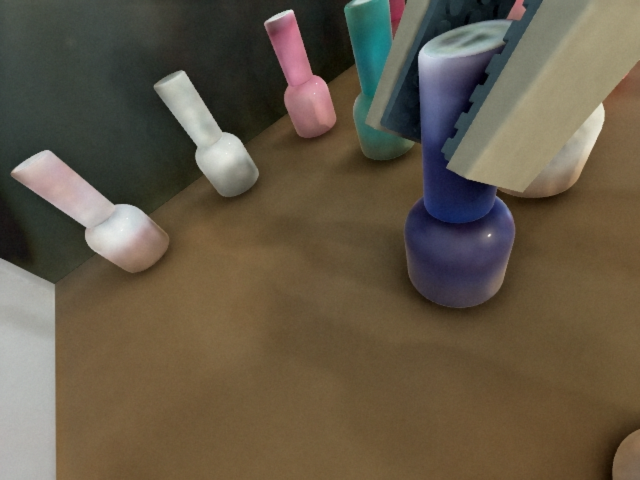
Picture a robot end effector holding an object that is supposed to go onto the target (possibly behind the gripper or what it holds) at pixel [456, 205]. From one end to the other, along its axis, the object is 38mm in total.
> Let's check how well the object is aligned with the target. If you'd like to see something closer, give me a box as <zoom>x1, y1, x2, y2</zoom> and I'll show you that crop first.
<zoom>300, 0, 640, 340</zoom>
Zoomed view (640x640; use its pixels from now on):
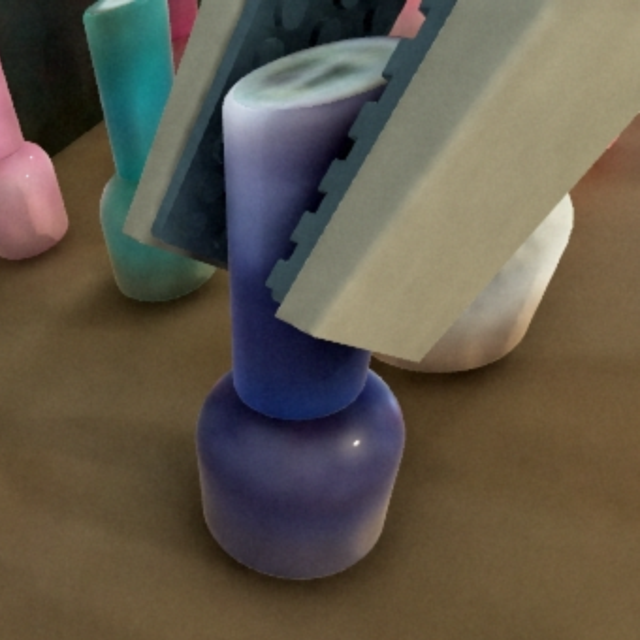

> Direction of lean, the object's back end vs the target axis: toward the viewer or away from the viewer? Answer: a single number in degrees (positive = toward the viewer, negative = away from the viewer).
-1

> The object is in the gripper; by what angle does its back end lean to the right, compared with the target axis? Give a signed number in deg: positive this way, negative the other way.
+1

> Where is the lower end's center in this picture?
(296, 379)

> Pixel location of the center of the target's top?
(294, 386)

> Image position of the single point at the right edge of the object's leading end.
(365, 380)

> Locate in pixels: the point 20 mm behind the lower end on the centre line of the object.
(306, 251)

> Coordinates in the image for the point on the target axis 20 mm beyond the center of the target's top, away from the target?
(302, 262)

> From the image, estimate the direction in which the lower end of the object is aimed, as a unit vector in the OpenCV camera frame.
[0.30, 0.63, 0.71]

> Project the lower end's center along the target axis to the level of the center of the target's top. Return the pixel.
(295, 384)
